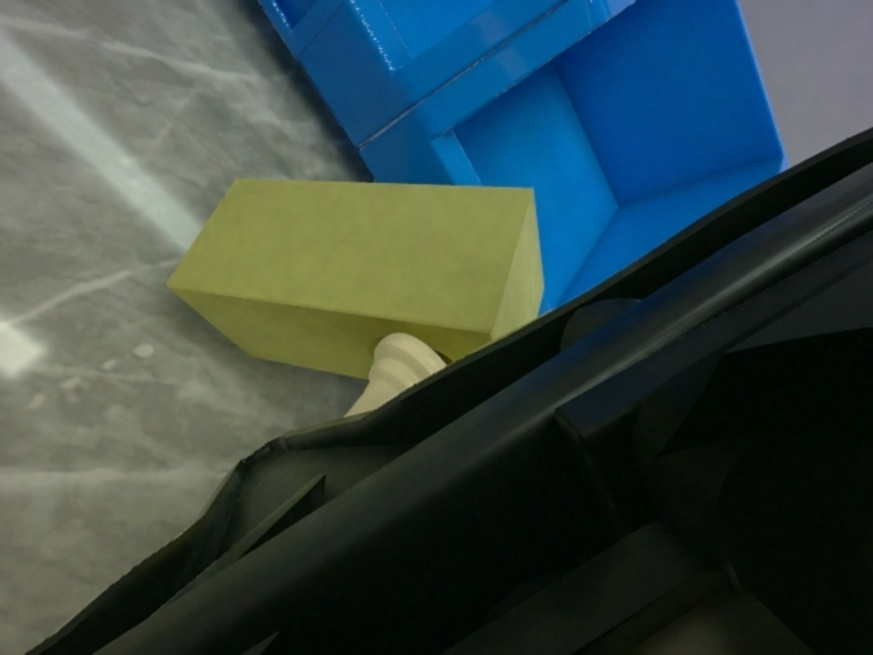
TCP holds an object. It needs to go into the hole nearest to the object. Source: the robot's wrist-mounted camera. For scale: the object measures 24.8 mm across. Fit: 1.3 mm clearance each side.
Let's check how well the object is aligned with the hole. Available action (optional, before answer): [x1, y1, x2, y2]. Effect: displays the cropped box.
[290, 200, 550, 460]
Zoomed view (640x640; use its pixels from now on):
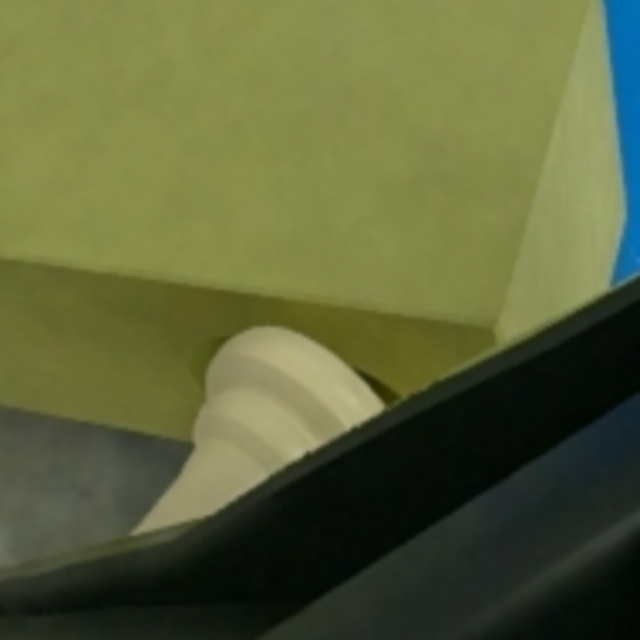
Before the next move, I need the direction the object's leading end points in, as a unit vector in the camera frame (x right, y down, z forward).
[0.64, -0.56, 0.52]
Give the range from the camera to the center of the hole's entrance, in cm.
13.4 cm
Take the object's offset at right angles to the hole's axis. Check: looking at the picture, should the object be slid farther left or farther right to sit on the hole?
Farther left
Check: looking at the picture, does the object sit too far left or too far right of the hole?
Too far right
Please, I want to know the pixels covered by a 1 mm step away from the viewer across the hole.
3.3
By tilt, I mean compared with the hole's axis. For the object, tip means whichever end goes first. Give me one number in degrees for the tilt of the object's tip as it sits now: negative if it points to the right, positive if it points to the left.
-25°
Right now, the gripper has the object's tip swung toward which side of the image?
Right
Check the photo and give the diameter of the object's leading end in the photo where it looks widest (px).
249 px
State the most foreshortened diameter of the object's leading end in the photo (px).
113 px
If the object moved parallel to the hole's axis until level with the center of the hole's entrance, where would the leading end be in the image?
[343, 368]
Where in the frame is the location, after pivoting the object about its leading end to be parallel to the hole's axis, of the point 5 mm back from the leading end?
[308, 469]
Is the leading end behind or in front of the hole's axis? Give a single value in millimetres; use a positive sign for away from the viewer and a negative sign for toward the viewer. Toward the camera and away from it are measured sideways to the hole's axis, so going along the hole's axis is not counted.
-12.0
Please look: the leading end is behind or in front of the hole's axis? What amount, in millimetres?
in front, 12.0 mm
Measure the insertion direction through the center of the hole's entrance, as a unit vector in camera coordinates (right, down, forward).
[0.29, -0.85, 0.44]
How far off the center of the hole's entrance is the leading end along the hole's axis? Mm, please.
6.4 mm
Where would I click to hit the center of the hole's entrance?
[304, 400]
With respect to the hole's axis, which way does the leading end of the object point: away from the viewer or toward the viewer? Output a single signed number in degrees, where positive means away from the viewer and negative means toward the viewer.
+9
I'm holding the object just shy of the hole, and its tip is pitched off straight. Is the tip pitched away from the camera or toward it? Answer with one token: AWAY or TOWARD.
AWAY
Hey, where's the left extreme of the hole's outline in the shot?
[186, 359]
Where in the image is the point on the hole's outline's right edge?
[421, 441]
